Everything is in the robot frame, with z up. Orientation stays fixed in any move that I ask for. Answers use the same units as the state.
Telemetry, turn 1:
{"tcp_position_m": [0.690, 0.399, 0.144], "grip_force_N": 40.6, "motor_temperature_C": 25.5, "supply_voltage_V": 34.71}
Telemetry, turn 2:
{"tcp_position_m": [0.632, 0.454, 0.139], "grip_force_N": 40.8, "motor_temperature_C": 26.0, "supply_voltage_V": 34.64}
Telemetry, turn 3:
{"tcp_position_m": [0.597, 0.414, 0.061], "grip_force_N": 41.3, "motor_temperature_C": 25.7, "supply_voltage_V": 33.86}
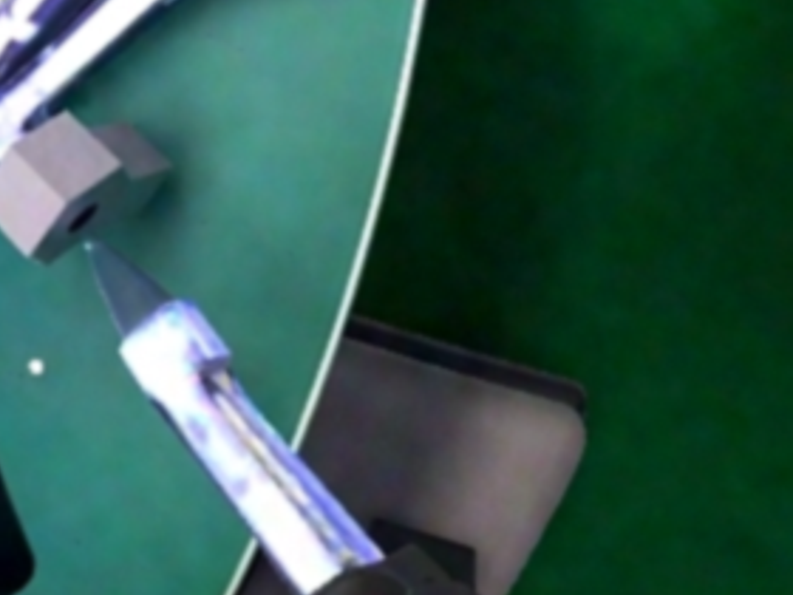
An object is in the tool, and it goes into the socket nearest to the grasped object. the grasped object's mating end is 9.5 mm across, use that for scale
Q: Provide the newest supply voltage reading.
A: 33.86 V
